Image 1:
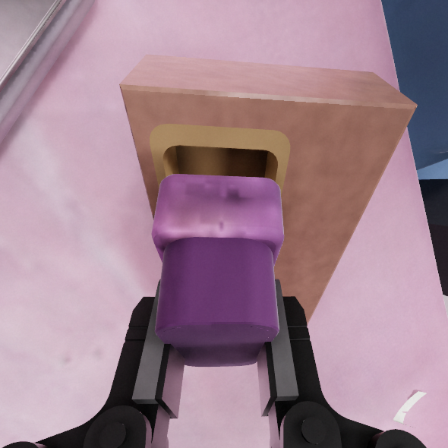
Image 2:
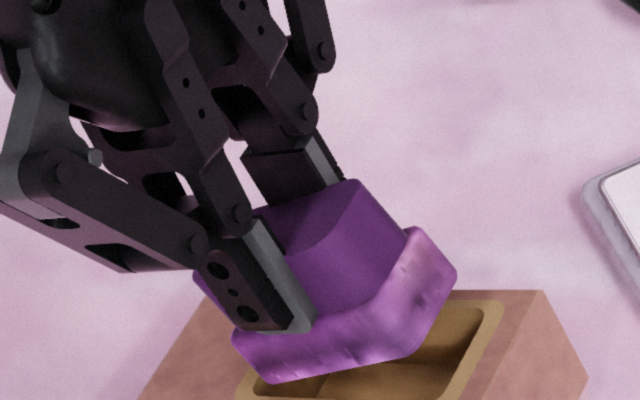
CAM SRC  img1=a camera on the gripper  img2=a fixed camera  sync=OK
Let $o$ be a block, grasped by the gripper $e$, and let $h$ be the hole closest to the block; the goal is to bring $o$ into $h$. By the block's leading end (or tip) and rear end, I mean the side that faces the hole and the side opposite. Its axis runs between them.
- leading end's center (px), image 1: (221, 243)
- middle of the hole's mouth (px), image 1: (221, 235)
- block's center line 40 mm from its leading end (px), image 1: (221, 352)
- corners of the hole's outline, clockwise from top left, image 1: (160, 144), (280, 150), (257, 287), (185, 287)
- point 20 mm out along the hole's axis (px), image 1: (220, 272)
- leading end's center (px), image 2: (362, 331)
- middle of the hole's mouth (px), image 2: (366, 352)
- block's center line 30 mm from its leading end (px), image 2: (295, 257)
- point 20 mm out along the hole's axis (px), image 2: (335, 302)
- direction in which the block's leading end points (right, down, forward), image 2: [0.62, 0.70, 0.36]
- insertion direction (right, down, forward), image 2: [0.43, 0.73, 0.52]
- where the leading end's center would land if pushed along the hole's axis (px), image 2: (375, 353)
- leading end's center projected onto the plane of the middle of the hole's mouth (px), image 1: (222, 228)

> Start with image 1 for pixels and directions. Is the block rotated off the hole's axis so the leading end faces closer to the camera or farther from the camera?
closer

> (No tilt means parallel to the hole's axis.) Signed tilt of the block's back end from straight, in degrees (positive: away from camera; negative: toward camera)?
+14°

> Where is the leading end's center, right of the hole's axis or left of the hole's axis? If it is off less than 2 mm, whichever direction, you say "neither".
neither

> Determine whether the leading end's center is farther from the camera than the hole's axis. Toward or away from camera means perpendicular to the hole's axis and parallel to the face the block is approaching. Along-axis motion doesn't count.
no

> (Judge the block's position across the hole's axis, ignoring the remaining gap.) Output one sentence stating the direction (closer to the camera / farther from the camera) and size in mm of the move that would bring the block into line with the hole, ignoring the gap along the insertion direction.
Move it 3 mm farther from the camera.

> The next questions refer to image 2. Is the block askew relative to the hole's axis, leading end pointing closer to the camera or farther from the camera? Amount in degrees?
closer, 10°

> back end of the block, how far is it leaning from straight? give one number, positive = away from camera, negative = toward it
+10°

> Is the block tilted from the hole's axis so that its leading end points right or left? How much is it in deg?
right, 10°

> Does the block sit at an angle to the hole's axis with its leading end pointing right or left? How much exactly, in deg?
right, 10°
